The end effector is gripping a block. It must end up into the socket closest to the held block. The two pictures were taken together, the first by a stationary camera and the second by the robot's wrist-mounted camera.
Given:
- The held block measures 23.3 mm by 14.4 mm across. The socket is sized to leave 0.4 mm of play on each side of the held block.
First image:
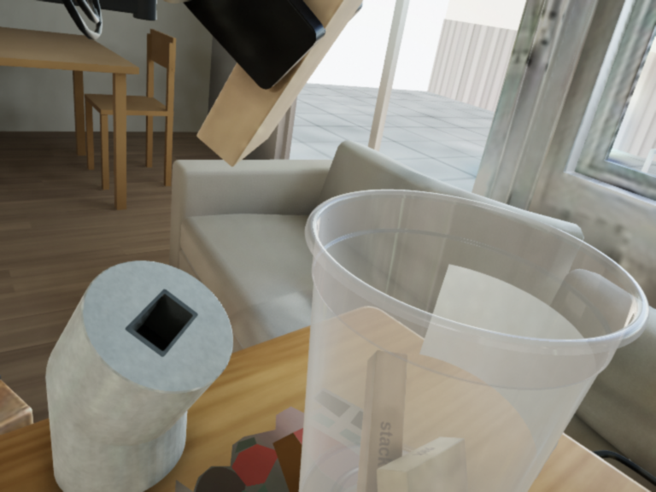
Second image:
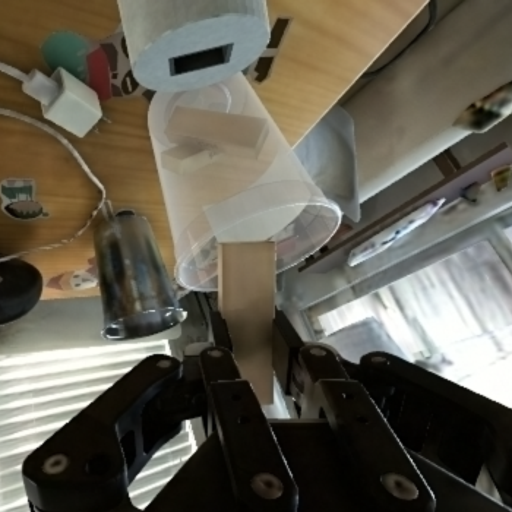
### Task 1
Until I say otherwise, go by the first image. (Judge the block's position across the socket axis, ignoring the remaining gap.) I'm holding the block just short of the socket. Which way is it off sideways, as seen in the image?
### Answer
Left.
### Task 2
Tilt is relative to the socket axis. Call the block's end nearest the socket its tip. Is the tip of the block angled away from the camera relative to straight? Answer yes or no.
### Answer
yes
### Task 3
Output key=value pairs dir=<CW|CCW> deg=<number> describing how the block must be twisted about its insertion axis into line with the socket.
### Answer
dir=CCW deg=2.2
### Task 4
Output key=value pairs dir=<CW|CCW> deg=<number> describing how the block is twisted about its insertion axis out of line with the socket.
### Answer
dir=CW deg=2.2
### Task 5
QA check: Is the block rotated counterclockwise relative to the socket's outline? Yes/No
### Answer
No
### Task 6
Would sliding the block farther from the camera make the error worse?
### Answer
Yes
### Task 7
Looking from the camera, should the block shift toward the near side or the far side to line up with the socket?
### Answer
Near side
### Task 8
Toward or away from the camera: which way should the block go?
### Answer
Toward the camera
